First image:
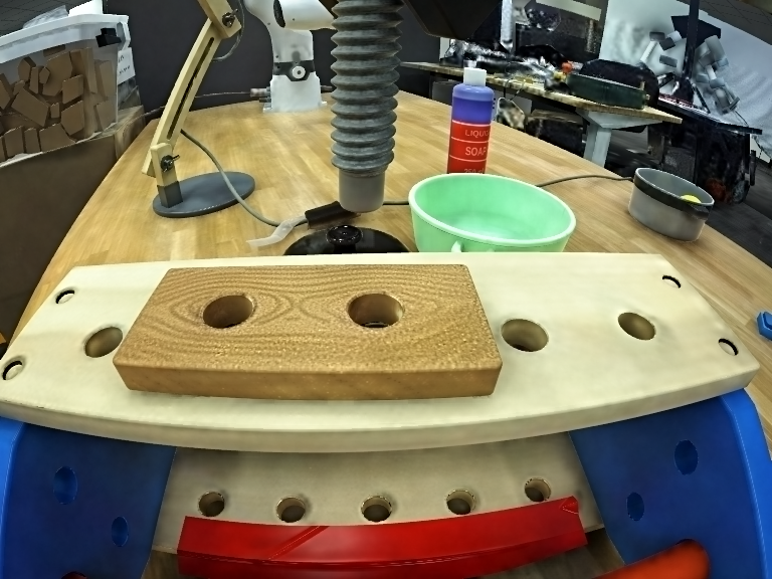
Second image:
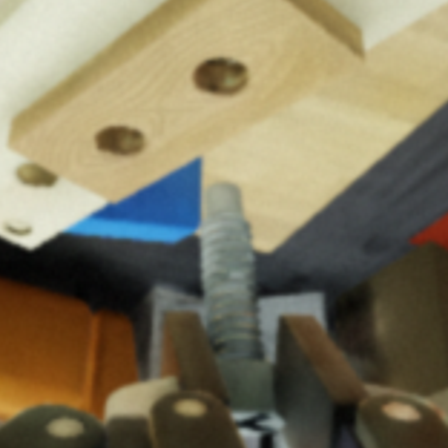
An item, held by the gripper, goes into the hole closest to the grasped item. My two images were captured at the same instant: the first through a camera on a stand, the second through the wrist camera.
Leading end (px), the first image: (361, 203)
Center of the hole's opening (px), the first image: (375, 308)
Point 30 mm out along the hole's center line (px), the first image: (376, 188)
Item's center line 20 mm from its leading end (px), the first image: (364, 100)
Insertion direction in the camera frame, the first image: [-0.02, 0.81, 0.59]
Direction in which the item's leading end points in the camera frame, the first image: [-0.05, 0.76, 0.65]
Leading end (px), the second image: (222, 190)
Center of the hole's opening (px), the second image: (220, 77)
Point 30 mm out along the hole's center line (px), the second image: (219, 183)
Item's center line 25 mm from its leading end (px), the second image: (230, 293)
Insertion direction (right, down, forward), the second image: [0.10, -0.85, 0.52]
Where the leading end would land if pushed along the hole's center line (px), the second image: (223, 91)
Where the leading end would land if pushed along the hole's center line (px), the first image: (363, 319)
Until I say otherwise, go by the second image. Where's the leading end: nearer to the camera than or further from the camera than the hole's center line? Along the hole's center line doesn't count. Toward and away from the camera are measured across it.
Further
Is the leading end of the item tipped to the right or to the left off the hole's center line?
Left
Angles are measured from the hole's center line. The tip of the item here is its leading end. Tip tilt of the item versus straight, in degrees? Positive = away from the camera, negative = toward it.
-2°
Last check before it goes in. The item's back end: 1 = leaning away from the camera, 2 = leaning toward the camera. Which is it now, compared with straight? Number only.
1
